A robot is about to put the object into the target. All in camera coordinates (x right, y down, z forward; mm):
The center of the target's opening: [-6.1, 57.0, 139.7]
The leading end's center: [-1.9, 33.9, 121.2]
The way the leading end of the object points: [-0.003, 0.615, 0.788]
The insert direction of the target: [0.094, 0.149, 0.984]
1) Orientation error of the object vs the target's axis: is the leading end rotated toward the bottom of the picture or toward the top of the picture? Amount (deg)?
Down, 29°
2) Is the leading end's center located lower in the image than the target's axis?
No
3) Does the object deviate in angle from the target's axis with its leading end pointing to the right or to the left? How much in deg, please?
Left, 5°
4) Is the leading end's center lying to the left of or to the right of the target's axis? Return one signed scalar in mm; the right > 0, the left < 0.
6
